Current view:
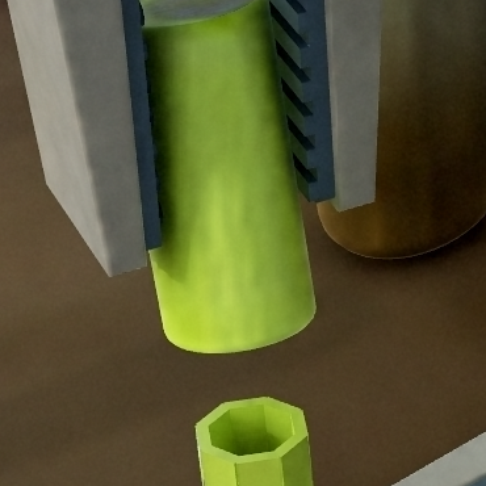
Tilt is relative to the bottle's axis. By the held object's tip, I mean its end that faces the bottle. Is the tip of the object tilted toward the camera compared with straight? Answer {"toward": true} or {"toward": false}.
{"toward": true}

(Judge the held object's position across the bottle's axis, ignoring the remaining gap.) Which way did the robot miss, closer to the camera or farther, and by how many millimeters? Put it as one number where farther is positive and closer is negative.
+1 mm

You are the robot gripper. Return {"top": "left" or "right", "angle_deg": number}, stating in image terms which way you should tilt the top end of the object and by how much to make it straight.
{"top": "right", "angle_deg": 3.0}

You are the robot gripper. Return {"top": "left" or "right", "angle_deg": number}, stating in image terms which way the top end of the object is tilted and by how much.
{"top": "left", "angle_deg": 3.0}

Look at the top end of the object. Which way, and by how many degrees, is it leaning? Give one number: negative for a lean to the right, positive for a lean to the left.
+3.0°
